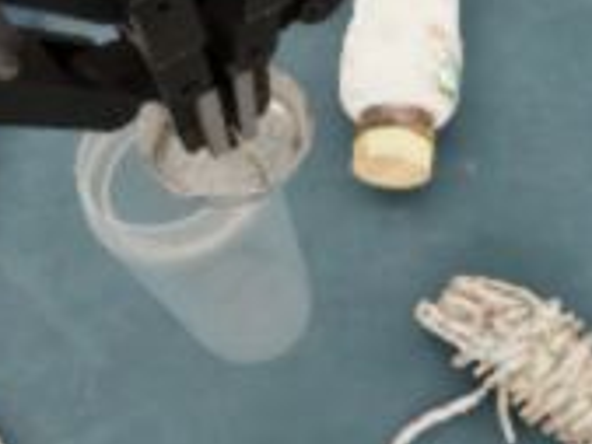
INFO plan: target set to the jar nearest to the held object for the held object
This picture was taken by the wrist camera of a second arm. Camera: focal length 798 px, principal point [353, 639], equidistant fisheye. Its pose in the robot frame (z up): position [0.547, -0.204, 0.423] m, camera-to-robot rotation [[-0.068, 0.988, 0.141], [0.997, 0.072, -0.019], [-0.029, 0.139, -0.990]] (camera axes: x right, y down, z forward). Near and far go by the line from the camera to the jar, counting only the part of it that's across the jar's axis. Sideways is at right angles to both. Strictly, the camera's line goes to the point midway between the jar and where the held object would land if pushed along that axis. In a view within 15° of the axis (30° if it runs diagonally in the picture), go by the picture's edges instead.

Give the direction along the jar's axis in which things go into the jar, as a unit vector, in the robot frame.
[0.00, 0.00, -1.00]
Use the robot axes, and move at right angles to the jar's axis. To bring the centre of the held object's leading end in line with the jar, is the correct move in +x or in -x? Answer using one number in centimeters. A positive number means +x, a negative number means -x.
-0.2
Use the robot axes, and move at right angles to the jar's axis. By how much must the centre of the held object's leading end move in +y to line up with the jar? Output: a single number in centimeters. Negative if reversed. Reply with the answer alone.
-2.3
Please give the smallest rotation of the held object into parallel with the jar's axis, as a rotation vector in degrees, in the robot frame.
[5, 2, 0]
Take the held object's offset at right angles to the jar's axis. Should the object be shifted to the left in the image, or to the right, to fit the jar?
It should be shifted to the left.
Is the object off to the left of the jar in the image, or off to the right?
It's off to the right.
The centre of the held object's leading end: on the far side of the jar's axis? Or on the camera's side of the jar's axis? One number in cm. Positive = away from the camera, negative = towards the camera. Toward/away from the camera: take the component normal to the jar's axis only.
-1.3
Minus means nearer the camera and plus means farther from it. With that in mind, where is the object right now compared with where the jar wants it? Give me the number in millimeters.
-13 mm
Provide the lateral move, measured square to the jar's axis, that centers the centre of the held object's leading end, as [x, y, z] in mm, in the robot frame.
[-1.8, -23.4, 0.0]
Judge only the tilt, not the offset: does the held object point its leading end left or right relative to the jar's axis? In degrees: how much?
left, 5°
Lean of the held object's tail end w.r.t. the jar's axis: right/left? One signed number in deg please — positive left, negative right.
-5
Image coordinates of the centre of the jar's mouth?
[159, 151]
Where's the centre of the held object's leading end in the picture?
[228, 148]
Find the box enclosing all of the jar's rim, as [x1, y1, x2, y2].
[81, 85, 241, 223]
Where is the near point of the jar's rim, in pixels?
[190, 215]
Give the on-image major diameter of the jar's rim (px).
167 px
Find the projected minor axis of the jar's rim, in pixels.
132 px
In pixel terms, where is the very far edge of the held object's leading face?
[203, 99]
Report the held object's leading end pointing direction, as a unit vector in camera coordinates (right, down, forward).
[-0.06, -0.11, 0.99]
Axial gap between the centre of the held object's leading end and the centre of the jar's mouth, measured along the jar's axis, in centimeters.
0.4 cm
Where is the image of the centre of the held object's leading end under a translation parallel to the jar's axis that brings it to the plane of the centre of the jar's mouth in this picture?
[231, 154]
